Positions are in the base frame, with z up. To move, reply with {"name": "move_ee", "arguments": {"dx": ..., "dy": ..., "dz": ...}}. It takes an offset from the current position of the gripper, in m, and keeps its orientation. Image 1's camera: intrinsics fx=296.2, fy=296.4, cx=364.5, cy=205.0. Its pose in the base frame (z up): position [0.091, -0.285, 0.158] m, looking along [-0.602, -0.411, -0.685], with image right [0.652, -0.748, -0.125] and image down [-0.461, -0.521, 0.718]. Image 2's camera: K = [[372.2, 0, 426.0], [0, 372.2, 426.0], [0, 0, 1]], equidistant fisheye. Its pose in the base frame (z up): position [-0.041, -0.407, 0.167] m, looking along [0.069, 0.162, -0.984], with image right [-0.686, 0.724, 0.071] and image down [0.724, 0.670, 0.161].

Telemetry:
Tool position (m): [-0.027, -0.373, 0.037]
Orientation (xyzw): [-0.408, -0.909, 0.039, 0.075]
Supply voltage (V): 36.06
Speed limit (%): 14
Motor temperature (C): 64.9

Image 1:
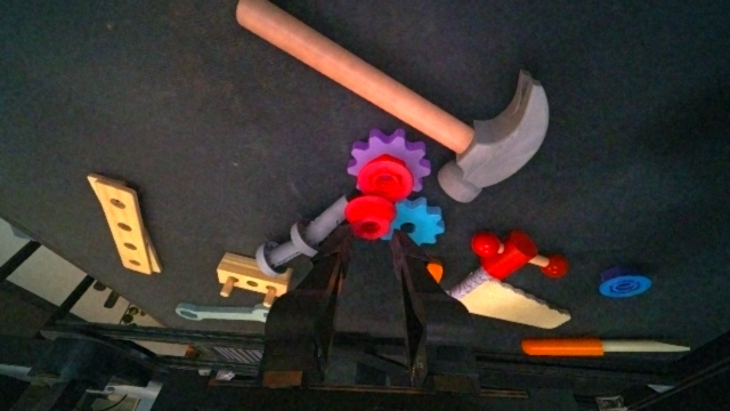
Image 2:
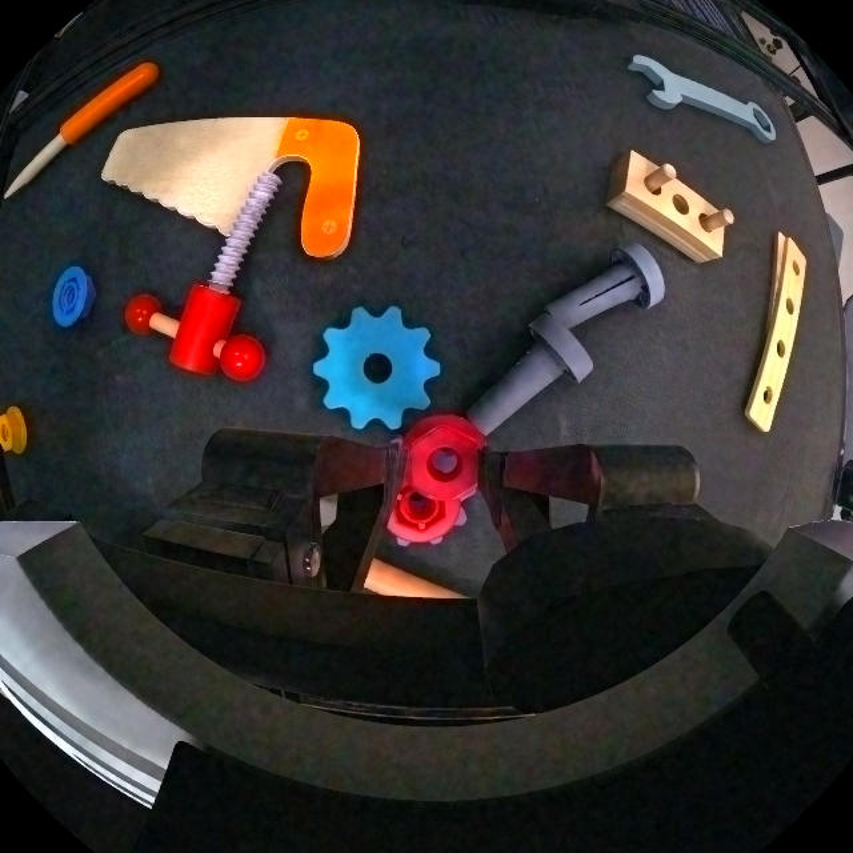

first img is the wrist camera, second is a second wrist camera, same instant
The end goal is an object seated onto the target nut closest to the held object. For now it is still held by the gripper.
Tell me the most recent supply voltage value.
36.06 V

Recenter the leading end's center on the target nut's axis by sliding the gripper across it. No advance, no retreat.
{"name": "move_ee", "arguments": {"dx": 0.022, "dy": 0.008, "dz": 0.000}}
